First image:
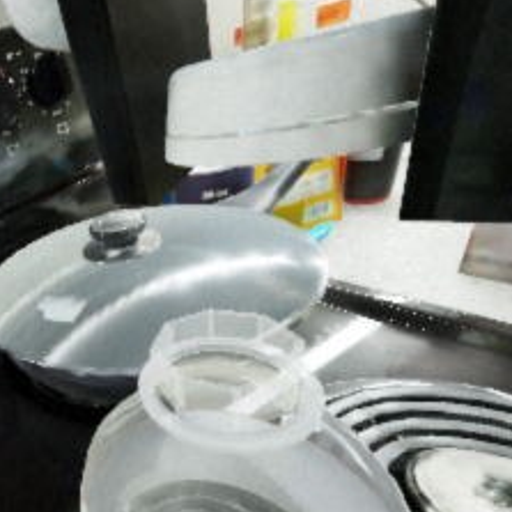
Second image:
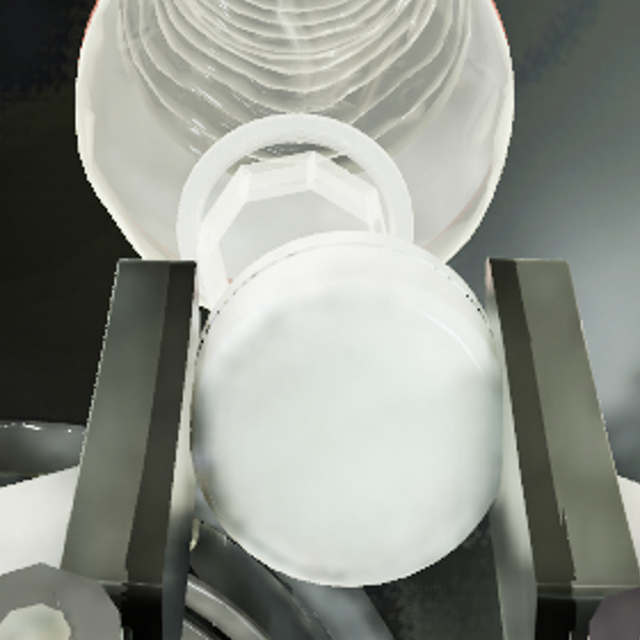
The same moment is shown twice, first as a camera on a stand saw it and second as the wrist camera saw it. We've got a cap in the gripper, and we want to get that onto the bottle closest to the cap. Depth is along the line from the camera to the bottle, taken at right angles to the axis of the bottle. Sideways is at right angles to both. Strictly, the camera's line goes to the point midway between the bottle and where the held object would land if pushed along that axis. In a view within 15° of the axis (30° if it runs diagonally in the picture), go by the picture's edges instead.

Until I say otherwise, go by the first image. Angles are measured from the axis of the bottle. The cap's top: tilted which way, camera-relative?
Away from the camera.

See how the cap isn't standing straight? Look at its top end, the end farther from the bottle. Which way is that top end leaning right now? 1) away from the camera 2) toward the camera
1

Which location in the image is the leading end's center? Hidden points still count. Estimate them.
[286, 143]

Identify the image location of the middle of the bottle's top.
[222, 345]

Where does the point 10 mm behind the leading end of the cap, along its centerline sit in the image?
[297, 54]

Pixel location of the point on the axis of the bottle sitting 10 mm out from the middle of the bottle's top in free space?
[222, 297]

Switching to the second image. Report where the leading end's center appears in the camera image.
[346, 377]

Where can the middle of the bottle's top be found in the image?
[296, 271]

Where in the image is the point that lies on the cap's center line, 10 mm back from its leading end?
[347, 427]

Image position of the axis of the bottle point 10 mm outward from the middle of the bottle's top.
[295, 316]

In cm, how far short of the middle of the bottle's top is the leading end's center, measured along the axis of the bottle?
3.15 cm

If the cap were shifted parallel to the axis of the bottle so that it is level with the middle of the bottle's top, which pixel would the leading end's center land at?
[340, 222]

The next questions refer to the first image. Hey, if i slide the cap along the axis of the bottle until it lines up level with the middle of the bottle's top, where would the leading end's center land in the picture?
[272, 334]

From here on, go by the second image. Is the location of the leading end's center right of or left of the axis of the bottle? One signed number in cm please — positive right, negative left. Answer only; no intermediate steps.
0.50

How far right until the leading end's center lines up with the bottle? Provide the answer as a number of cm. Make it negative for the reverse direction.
-0.50
